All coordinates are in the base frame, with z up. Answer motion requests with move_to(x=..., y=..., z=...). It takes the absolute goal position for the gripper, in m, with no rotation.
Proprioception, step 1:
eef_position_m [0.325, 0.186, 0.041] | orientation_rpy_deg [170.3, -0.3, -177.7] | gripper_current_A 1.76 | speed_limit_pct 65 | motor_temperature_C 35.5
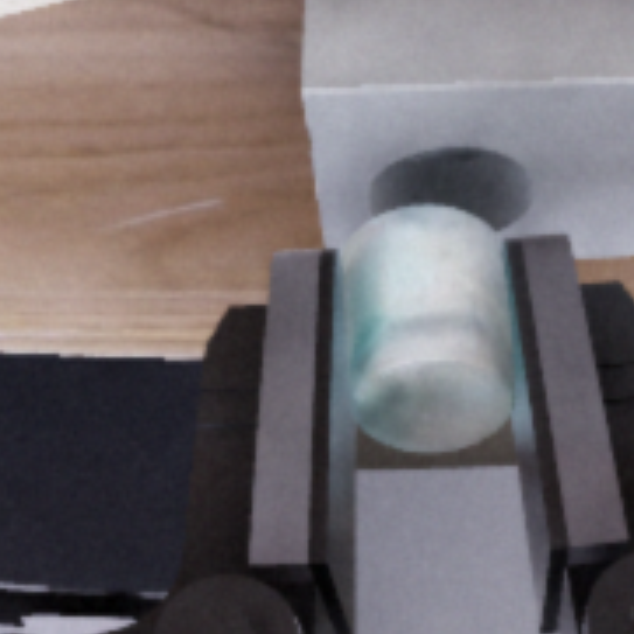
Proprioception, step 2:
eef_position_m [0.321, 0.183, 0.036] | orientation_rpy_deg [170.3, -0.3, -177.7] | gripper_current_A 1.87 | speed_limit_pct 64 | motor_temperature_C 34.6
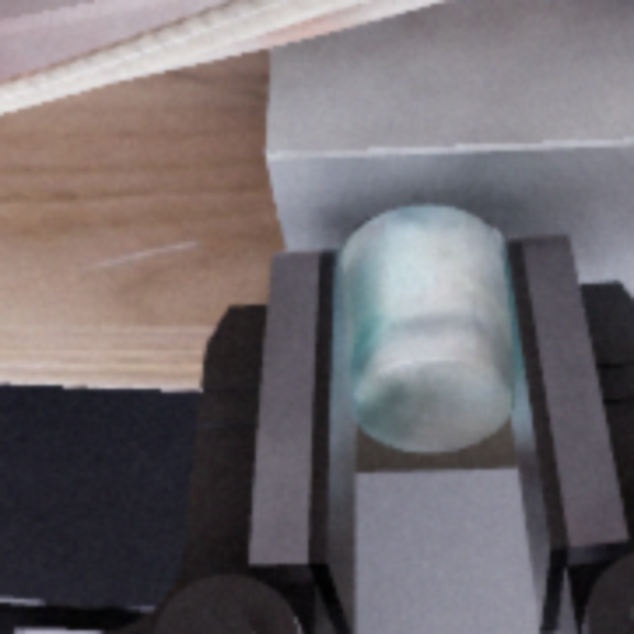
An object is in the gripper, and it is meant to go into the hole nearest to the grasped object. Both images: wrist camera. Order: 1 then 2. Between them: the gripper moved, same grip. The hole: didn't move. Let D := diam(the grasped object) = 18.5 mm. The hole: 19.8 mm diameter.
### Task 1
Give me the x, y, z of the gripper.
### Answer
[0.321, 0.183, 0.036]
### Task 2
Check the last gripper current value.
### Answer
1.87 A
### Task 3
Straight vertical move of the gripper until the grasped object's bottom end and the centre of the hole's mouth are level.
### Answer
move_to(x=0.321, y=0.183, z=0.032)
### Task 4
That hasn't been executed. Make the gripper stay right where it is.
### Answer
move_to(x=0.321, y=0.183, z=0.036)
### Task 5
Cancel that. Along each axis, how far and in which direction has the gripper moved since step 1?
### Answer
[-0.004, -0.003, -0.005]
